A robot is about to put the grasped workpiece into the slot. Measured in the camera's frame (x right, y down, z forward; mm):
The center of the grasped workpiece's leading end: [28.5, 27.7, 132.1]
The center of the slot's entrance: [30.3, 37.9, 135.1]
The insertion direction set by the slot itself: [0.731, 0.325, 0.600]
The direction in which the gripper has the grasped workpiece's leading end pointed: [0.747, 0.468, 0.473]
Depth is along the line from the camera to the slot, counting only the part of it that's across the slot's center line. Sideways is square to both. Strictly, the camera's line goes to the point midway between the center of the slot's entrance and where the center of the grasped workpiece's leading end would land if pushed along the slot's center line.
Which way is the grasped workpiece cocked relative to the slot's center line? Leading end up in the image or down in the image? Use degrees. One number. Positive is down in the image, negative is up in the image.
9
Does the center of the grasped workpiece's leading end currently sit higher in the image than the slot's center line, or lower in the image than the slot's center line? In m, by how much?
Higher, 0.0086 m
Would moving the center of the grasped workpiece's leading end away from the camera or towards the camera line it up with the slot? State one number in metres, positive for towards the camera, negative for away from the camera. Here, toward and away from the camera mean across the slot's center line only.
-0.0008
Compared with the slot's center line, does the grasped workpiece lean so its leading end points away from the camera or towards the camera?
Towards
